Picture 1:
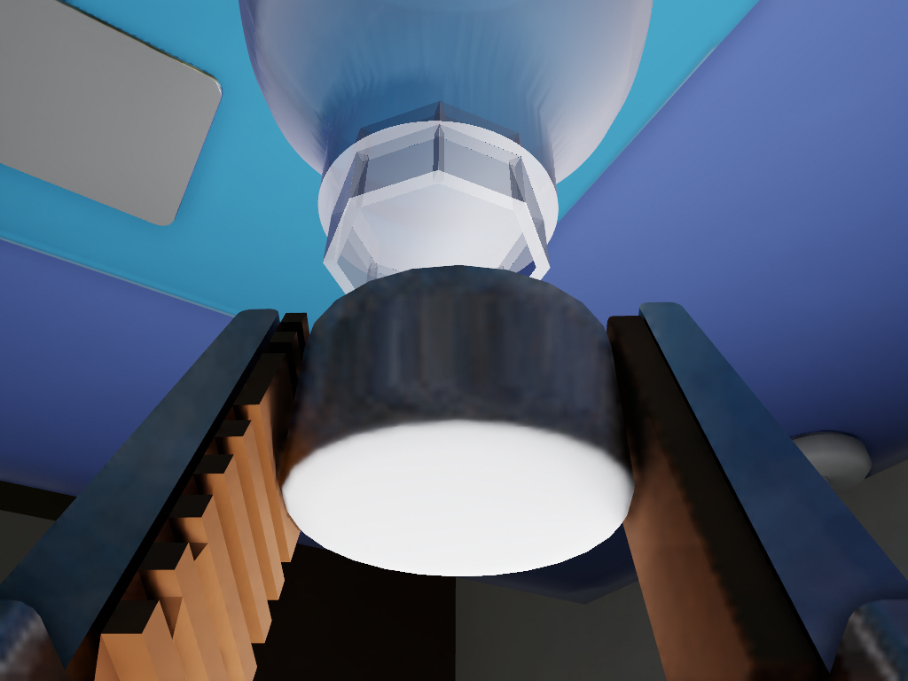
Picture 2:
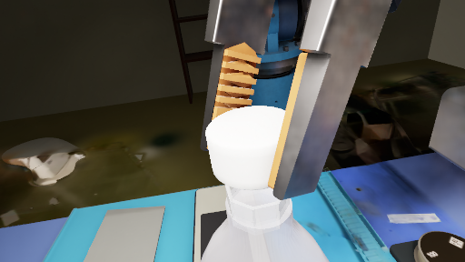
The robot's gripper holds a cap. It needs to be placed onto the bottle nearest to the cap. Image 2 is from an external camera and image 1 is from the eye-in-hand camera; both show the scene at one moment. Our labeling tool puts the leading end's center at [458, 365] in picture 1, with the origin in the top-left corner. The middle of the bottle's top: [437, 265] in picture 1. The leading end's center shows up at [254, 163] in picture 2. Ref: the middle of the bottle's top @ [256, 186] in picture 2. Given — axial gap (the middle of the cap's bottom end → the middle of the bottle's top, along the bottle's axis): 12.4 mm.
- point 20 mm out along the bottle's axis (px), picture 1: [432, 421]
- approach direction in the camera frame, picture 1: [0.00, -0.77, 0.63]
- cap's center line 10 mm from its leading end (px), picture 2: [252, 139]
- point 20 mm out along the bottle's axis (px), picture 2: [252, 141]
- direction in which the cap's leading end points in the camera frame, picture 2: [0.13, 0.88, 0.46]
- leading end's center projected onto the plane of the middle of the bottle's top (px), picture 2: [257, 191]
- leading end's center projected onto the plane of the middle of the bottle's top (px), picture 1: [458, 276]
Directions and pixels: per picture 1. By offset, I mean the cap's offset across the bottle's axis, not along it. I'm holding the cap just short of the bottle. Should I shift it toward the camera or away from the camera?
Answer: I should shift it toward the camera.
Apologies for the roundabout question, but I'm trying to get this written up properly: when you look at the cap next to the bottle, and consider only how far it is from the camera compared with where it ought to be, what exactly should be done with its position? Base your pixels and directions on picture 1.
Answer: Move it closer to the camera
